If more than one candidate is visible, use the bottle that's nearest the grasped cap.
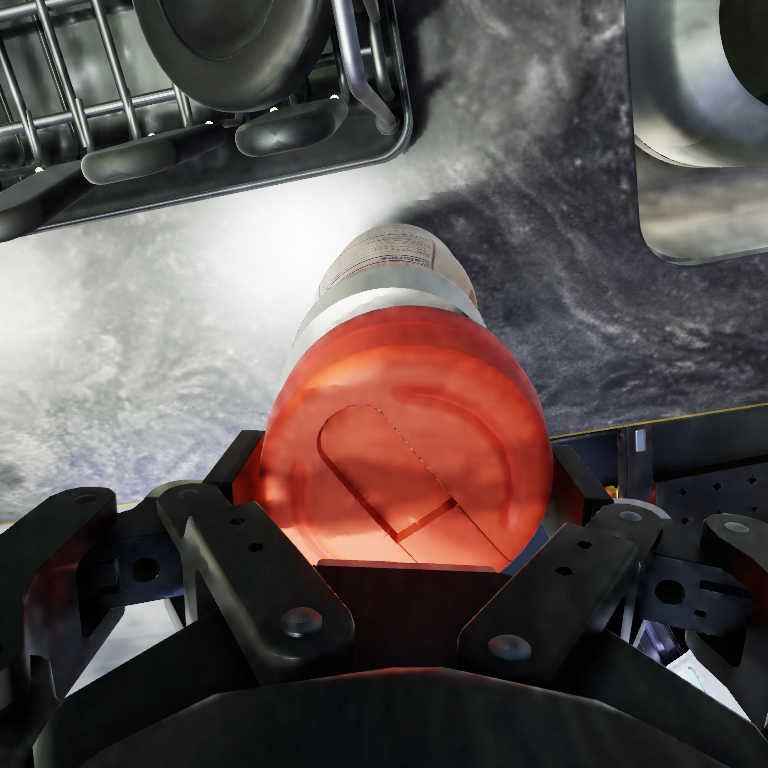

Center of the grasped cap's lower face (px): (403, 431)
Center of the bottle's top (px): (390, 400)
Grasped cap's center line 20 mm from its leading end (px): (403, 467)
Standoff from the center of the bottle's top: 8.7 mm
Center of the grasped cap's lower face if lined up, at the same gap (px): (389, 412)
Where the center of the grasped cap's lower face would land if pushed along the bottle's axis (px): (403, 419)

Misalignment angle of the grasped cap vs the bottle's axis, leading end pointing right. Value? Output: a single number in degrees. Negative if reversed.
-1

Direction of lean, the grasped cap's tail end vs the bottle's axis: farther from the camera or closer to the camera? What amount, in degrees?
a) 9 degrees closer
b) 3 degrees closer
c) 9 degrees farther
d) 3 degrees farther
d

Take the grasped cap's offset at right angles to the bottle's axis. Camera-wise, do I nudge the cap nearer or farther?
nearer

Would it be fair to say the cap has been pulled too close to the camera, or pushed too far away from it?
pushed
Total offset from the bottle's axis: 7.1 mm
